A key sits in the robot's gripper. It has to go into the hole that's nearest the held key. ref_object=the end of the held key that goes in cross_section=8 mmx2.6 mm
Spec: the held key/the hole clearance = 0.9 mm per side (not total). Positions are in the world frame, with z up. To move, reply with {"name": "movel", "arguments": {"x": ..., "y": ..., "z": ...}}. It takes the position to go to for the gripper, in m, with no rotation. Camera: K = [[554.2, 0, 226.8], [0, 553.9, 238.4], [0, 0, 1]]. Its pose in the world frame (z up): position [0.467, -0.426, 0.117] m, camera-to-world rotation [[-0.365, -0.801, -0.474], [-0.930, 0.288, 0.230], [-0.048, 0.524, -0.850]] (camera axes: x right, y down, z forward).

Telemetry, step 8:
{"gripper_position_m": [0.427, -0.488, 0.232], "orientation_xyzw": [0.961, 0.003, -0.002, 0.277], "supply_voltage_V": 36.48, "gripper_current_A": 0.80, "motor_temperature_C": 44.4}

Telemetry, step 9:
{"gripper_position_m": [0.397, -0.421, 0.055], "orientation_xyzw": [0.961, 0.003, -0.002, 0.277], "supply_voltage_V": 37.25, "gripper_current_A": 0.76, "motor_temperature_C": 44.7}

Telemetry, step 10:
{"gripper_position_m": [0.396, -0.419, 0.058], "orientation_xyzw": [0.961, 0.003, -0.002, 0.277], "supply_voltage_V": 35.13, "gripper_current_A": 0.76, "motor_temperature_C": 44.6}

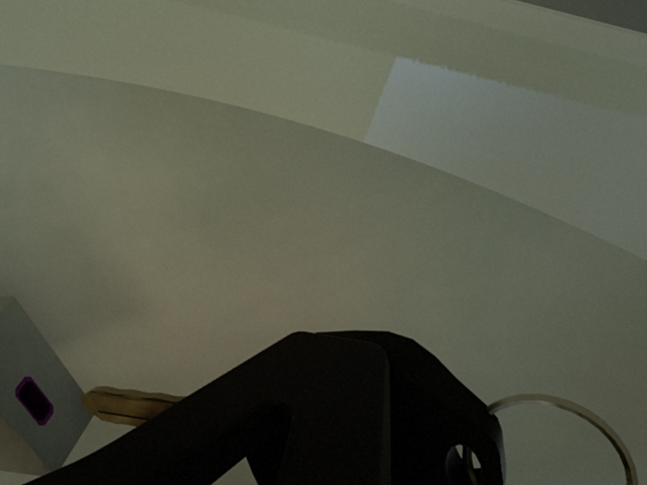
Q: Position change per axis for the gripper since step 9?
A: [-0.001, 0.002, 0.003]
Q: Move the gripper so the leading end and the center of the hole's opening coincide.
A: {"name": "movel", "arguments": {"x": 0.396, "y": -0.405, "z": 0.054}}
